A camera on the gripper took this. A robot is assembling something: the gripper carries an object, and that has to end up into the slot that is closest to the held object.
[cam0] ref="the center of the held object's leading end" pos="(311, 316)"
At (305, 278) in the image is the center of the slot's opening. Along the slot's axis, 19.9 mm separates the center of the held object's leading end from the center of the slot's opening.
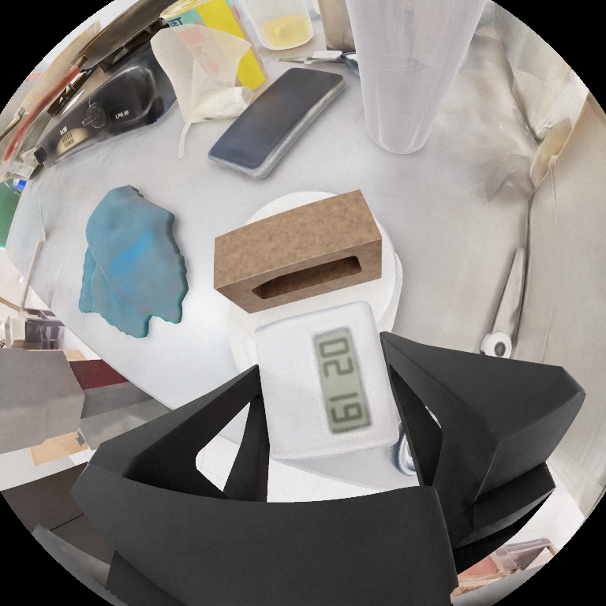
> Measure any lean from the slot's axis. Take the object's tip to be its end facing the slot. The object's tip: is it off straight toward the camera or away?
Toward, by 4°.

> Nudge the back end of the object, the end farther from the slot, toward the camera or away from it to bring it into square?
Toward the camera

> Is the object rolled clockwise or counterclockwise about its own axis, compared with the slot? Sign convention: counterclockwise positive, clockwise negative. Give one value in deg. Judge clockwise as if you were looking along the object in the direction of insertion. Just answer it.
-1

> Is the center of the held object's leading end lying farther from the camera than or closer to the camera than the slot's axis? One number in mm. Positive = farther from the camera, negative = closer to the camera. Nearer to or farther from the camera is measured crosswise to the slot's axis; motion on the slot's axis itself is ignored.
-1.5
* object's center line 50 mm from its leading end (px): (332, 430)
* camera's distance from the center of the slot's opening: 11.8 cm
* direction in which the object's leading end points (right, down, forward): [-0.17, -0.92, 0.35]
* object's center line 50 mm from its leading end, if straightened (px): (333, 431)
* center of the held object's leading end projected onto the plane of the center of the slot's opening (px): (304, 277)
